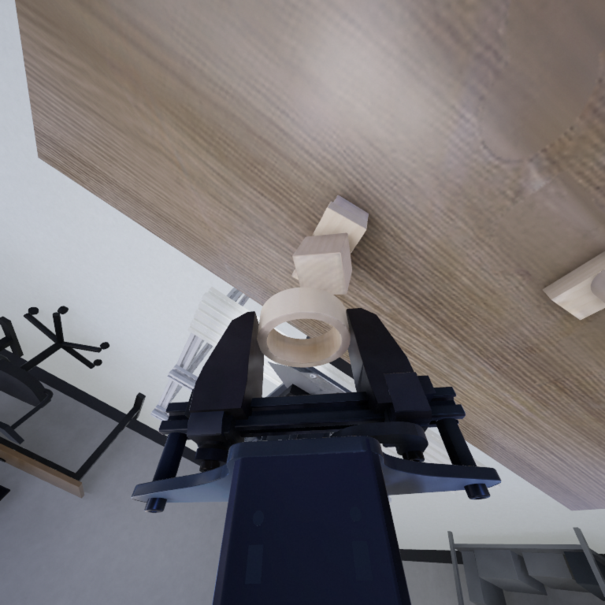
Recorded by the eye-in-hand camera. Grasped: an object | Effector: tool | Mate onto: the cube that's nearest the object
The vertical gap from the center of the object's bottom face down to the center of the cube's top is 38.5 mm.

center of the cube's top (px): [319, 275]
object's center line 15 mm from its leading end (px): [304, 343]
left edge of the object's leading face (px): [260, 311]
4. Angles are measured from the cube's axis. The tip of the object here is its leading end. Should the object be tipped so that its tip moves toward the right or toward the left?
Its tip should move toward the right.
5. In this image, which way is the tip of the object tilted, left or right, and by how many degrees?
Left, 18 degrees
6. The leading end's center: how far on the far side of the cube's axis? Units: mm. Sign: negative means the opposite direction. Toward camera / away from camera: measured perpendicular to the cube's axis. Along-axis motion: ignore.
+2
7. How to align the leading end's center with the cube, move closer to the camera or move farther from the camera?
closer
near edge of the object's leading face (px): [317, 287]
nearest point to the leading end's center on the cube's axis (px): [303, 315]
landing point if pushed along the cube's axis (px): [319, 278]
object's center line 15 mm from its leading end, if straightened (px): [294, 339]
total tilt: 18°
